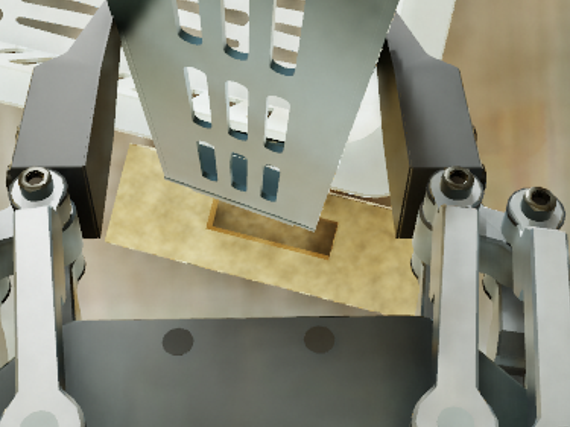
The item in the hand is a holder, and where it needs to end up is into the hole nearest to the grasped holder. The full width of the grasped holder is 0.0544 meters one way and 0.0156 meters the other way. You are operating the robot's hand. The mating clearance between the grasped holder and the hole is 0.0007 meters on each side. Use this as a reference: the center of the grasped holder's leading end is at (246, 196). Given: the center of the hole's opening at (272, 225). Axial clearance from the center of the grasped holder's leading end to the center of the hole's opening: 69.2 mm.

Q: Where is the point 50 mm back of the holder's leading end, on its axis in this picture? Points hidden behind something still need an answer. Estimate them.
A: (247, 159)

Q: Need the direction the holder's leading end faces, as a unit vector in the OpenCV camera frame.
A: [-0.05, 0.29, 0.96]

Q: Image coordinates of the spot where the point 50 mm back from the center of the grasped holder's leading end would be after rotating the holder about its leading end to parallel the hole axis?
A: (230, 200)

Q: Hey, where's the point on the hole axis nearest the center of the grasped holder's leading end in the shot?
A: (258, 235)

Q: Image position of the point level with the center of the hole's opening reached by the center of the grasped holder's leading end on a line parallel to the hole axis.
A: (262, 193)

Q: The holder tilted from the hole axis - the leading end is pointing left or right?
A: Left

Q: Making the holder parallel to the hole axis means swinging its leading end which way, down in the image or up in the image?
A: Up

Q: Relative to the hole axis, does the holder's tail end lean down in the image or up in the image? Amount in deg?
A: Up, 15°

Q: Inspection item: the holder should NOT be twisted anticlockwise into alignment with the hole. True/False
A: False

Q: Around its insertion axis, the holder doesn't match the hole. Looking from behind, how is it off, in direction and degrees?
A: Clockwise by 5°

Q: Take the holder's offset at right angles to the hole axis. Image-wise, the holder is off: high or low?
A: High

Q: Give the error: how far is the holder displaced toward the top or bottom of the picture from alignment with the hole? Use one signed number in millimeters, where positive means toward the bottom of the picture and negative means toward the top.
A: -14.1 mm
